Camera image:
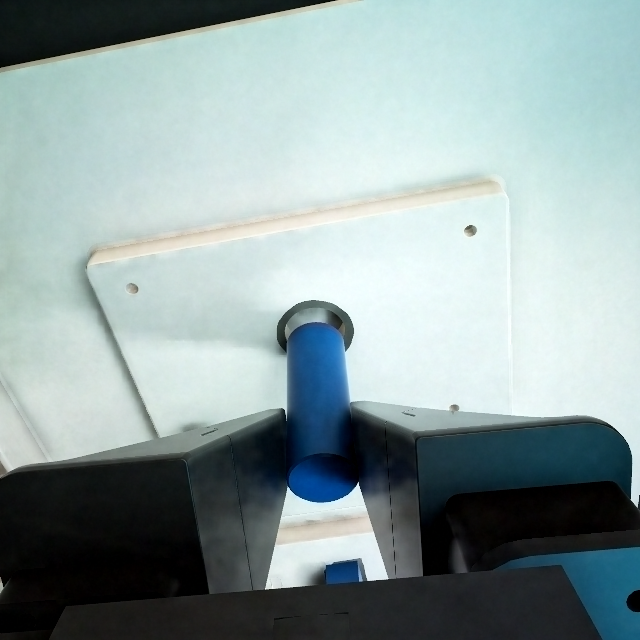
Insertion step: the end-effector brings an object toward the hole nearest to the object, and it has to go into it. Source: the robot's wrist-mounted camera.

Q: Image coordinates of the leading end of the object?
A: (315, 344)

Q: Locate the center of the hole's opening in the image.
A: (315, 332)

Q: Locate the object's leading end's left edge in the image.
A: (286, 345)

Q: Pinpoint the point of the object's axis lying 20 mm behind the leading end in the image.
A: (317, 391)

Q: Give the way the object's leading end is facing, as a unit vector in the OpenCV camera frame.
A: [-0.04, -0.58, 0.82]

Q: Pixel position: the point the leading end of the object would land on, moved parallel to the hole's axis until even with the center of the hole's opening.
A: (315, 337)

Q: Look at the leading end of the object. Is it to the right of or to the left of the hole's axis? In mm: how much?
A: 0.1 mm left

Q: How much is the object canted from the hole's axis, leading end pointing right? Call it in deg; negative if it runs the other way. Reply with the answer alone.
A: 0

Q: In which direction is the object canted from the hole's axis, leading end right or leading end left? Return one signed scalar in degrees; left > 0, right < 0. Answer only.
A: 0

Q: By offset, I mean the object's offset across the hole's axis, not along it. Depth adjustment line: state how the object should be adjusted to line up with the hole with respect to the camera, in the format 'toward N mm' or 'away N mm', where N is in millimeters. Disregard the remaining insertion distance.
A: toward 1.8 mm

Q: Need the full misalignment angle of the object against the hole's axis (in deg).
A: 0
